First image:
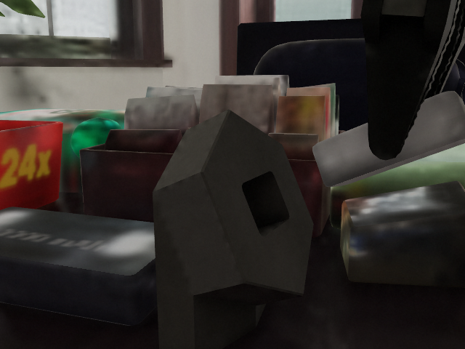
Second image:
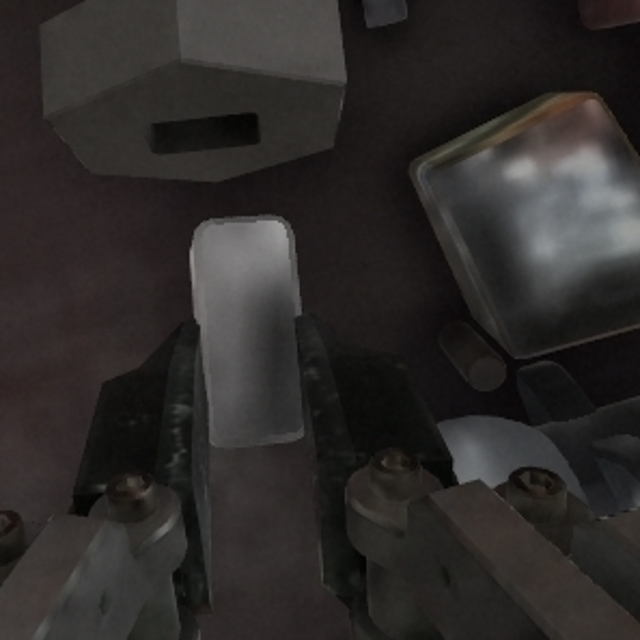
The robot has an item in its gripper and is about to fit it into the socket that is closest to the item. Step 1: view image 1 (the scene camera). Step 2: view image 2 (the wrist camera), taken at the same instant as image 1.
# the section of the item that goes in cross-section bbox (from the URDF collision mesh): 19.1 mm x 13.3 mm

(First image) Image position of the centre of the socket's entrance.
x=267, y=202
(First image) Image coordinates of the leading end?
x=325, y=167
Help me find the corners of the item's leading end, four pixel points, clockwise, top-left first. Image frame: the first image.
x=307, y=146, x=328, y=147, x=341, y=186, x=321, y=189
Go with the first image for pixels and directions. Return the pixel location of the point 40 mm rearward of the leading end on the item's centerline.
x=460, y=116
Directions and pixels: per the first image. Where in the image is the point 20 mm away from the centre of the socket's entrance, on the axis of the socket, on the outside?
x=322, y=183
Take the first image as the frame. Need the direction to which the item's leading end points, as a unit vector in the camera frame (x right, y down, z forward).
[-0.79, 0.33, 0.52]
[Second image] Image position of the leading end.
x=238, y=224
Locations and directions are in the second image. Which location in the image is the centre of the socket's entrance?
x=202, y=135
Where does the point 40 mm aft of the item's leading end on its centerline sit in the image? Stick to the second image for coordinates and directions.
x=257, y=434
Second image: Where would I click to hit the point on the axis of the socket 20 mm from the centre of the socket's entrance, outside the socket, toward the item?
x=210, y=230
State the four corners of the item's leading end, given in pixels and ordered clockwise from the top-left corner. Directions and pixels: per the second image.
x=198, y=216, x=287, y=212, x=275, y=230, x=194, y=235
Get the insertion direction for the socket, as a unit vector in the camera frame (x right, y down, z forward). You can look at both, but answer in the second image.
[-0.08, -0.98, 0.16]
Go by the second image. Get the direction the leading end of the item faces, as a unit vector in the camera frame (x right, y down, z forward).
[-0.08, -0.98, 0.18]
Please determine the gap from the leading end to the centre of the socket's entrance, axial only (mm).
20.3 mm
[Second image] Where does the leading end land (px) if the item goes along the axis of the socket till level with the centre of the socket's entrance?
x=230, y=124
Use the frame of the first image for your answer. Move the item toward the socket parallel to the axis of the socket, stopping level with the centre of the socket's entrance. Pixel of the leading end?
x=270, y=187
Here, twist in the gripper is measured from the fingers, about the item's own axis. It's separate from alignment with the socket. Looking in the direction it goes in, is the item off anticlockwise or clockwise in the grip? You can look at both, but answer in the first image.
clockwise
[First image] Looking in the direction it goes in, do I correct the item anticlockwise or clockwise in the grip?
anticlockwise
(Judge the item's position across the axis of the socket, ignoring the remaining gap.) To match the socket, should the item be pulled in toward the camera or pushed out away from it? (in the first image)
Pulled in
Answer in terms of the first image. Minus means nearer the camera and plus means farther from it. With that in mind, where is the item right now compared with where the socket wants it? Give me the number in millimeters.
+5.6 mm
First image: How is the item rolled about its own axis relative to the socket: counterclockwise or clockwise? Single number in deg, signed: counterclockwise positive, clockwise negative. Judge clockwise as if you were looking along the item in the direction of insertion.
-10
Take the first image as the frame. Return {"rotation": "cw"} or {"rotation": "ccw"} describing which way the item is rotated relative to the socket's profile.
{"rotation": "cw"}
